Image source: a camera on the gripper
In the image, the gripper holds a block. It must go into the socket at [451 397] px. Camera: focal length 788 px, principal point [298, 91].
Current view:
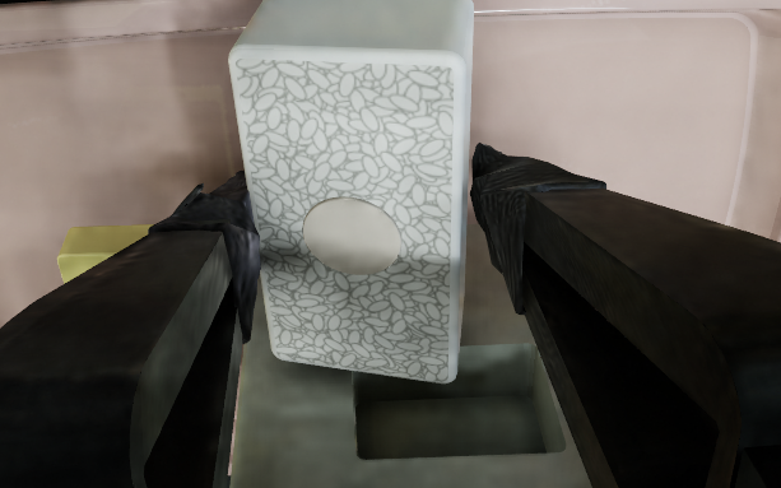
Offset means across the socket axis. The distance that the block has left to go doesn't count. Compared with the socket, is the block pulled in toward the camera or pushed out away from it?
Pushed out
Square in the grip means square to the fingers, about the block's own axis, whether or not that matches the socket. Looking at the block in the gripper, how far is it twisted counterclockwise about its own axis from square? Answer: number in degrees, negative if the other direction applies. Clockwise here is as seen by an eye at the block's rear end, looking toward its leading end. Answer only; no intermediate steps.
-15
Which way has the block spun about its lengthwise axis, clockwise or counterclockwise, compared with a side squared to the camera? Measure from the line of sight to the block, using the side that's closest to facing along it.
Clockwise
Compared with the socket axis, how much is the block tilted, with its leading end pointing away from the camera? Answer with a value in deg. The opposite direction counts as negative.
0
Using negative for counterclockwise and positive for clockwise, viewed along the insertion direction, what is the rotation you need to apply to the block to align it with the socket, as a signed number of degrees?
-13°
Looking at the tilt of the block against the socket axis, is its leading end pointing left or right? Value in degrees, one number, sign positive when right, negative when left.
0
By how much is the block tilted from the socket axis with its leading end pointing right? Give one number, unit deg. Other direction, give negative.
0
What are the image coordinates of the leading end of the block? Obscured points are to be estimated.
[371, 329]
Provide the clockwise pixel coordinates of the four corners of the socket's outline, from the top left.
[350, 351], [535, 342], [568, 452], [355, 460]
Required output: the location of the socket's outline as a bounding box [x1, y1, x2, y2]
[350, 342, 568, 460]
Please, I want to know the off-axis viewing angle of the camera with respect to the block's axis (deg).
42°
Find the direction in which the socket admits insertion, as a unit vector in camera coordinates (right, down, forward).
[0.09, 0.85, 0.51]
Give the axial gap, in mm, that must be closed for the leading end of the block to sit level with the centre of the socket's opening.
3 mm
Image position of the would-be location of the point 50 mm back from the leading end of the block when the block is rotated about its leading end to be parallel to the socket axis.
[359, 127]
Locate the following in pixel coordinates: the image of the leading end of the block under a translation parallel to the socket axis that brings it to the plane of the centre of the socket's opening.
[372, 339]
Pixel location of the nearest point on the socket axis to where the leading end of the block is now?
[451, 387]
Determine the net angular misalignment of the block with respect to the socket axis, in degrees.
0°
